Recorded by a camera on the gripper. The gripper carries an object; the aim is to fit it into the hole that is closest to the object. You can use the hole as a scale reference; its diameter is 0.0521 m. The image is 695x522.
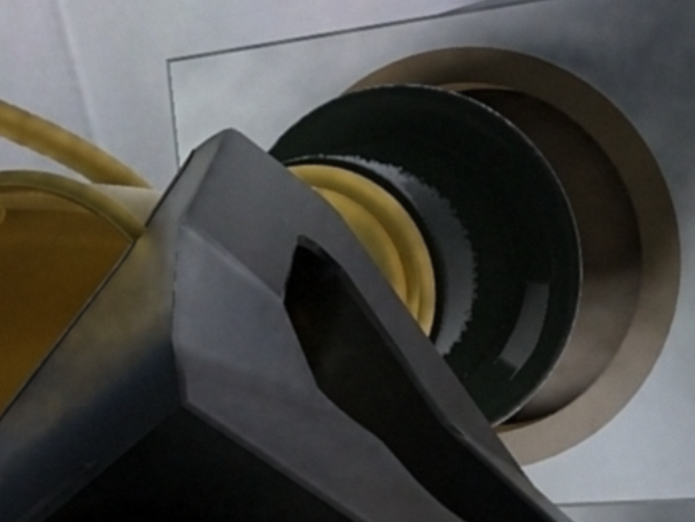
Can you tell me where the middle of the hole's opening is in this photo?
[462, 259]

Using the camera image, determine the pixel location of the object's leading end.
[400, 266]

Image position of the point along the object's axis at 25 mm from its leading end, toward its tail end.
[334, 284]

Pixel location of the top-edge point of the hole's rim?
[442, 84]

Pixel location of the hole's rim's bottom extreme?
[483, 435]

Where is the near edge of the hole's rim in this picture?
[640, 239]

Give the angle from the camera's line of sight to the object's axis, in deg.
19

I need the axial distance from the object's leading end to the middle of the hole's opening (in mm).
26

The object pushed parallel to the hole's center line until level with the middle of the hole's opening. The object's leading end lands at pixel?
[454, 260]

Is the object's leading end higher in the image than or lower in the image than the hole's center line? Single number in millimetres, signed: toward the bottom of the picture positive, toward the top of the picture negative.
0

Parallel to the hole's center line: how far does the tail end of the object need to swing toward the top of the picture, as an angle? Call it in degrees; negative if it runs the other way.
3

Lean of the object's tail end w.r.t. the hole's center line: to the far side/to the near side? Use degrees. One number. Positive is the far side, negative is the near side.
1

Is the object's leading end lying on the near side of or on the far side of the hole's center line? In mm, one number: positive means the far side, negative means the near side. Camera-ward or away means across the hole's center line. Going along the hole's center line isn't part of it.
1

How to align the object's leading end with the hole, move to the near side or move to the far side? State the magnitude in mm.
1 mm to the near side
